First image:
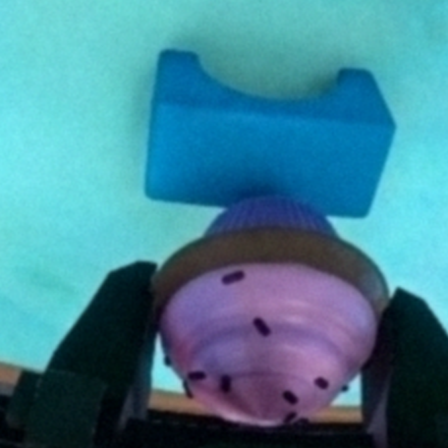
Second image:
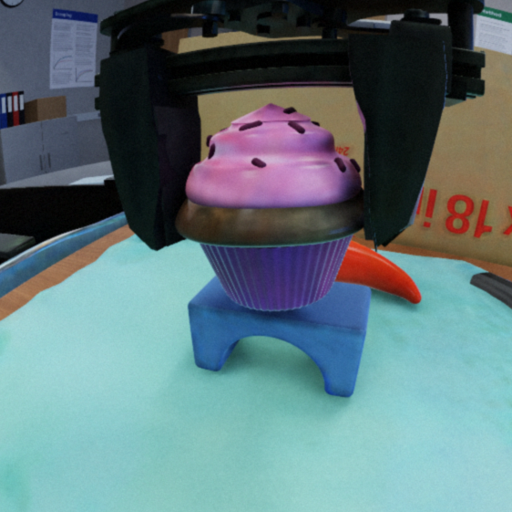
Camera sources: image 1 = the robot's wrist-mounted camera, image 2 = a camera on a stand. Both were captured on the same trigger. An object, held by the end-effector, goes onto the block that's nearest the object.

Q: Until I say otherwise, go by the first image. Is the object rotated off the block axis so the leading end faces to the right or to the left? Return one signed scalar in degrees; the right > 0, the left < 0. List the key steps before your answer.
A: Leading end at [270, 240]
50 mm back along its center line: [264, 417]
If it were straight, that would be at [284, 417]
The difference has a component of 20.1 px to the left
At about 5.4 px/mm, that's 20.1 / 5.4 = 3.7 mm
Its back end leans asin(3.7 / 50) = 4° that way, so its leading end points to the right
Answer: 4
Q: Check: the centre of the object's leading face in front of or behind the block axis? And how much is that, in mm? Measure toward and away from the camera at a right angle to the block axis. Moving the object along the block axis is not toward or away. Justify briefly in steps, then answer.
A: The first image: leading end at [270, 240], block at [270, 168]
The second image: leading end at [278, 286], block at [284, 291]
Let g be the gap along the axis, d the offset away from the first image's camera, and s the offset to the right in the first image
s ≈ -1.5 mm
In the first image it looks 17.5 mm out along the axis: 0.61 g + 0.79 d + 0.01 s = 17.5
In the second image it looks 1.6 mm out along the axis: 0.88 g - 0.47 d - 0.01 s = 1.6
Solving: g = 9.7 mm, d = 14.7 mm
Answer: 14.7 mm behind
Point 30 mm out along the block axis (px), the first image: [279, 256]
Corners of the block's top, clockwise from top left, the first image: [155, 104], [398, 127], [368, 221], [146, 203]
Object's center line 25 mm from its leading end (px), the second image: [274, 201]
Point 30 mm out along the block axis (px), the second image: [287, 204]
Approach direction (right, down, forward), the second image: [-0.07, 0.86, 0.51]
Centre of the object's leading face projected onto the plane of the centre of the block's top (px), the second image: [278, 314]
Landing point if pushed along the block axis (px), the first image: [268, 214]
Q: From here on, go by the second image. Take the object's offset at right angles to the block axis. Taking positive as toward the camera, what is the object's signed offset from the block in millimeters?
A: +14.6 mm
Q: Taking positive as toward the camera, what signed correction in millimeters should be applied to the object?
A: -14.6 mm
